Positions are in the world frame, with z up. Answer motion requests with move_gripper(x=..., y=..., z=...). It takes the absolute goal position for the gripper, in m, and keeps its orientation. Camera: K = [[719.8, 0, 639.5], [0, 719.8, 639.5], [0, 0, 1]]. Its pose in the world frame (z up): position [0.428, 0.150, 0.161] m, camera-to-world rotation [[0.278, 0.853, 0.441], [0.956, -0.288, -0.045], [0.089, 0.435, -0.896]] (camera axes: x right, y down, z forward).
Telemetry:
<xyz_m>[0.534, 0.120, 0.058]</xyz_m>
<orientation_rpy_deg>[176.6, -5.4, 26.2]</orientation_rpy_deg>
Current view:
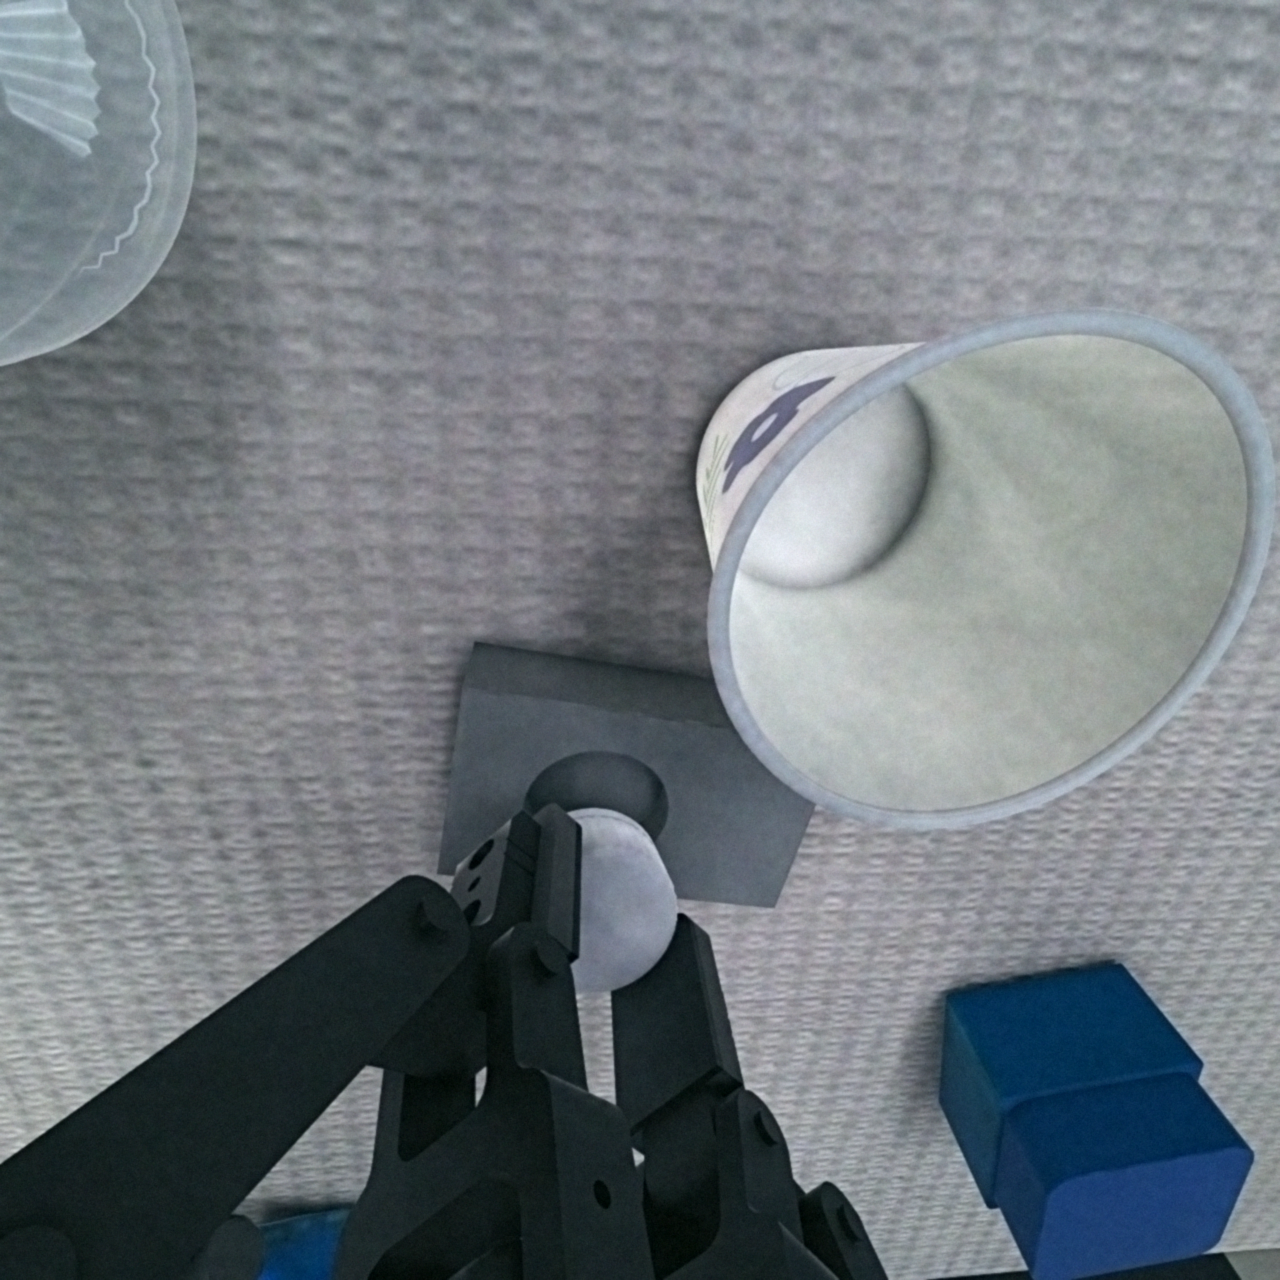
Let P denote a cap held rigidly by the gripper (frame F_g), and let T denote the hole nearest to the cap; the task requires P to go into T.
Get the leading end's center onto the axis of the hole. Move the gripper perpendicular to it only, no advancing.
move_gripper(x=0.533, y=0.123, z=0.058)
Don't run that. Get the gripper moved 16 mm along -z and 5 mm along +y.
move_gripper(x=0.534, y=0.125, z=0.042)
